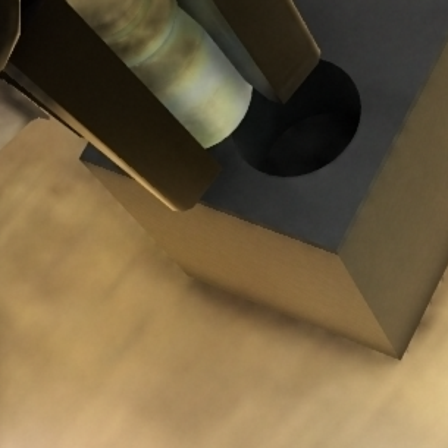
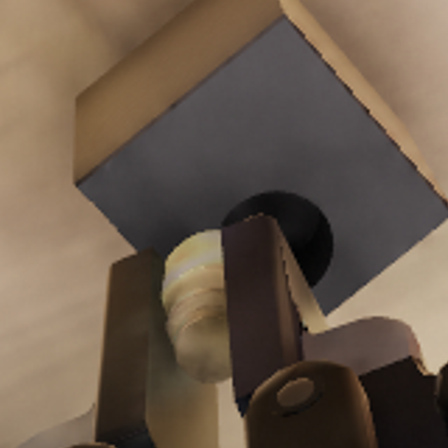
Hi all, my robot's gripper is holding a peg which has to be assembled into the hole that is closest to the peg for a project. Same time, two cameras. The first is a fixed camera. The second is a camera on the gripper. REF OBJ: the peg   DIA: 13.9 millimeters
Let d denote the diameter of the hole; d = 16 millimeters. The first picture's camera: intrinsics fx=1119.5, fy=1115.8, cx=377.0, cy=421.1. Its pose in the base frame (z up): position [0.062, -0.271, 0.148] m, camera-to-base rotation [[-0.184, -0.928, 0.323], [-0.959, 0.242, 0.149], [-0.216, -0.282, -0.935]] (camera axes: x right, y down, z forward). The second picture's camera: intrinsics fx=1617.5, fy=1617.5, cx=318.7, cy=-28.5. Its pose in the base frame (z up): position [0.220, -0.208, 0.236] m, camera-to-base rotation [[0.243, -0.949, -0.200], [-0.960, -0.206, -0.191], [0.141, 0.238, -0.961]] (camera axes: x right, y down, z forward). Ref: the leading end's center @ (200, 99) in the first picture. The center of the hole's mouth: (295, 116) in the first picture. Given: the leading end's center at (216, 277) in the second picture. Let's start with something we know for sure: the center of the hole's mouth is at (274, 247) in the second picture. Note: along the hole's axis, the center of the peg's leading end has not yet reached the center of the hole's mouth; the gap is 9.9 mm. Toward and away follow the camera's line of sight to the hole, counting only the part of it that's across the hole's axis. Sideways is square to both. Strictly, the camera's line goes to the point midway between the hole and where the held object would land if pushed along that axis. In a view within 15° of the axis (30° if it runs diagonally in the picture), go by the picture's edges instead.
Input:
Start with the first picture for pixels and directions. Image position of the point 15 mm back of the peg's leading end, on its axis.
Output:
(129, 22)

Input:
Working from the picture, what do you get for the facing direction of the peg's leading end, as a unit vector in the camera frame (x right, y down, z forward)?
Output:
[0.32, 0.25, 0.92]

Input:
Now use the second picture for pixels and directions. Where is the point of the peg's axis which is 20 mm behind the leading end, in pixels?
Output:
(211, 347)

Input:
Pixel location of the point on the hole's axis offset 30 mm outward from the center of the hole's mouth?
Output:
(303, 351)

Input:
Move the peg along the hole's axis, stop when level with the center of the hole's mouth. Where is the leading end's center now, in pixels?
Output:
(211, 245)

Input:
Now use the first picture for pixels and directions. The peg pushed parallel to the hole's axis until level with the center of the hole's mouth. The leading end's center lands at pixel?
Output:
(230, 145)

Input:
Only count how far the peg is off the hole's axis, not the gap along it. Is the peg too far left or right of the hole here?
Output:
left

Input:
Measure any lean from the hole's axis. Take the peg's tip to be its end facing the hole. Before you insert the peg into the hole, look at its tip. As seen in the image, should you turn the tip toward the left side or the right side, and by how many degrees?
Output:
The left side, 6 degrees

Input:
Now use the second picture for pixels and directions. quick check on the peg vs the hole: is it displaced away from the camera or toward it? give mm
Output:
toward the camera, 2.5 mm
